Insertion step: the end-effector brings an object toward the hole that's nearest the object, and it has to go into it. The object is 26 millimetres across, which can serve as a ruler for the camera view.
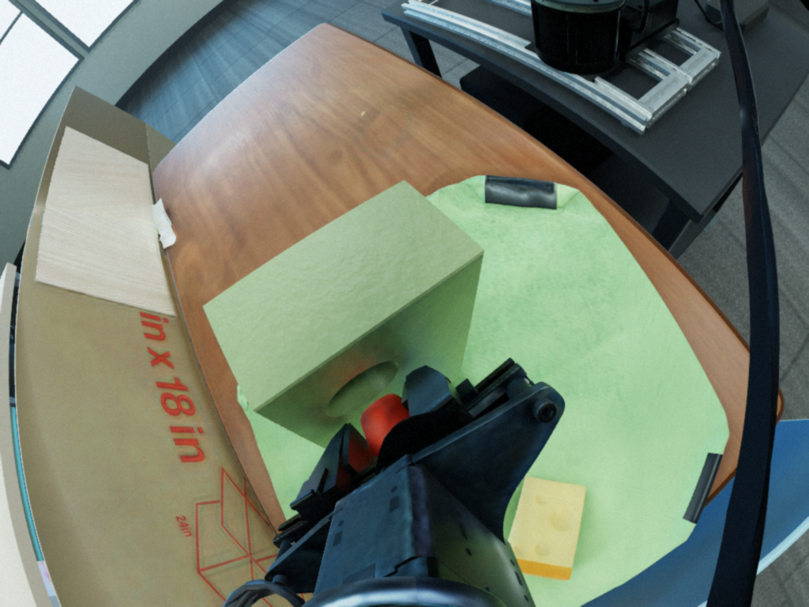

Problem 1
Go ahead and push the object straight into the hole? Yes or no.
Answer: No. Swing the object's rear end 14° toward the camera, pivoting on its leading end. Move the object 10 mm toward the camera. Then guide it straight in.
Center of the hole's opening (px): [363, 390]
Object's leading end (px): [373, 402]
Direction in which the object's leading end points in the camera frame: [-0.62, -0.76, 0.20]
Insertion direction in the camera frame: [-0.60, -0.68, 0.43]
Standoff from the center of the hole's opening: 3 mm
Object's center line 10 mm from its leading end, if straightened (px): [388, 422]
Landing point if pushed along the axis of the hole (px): [368, 396]
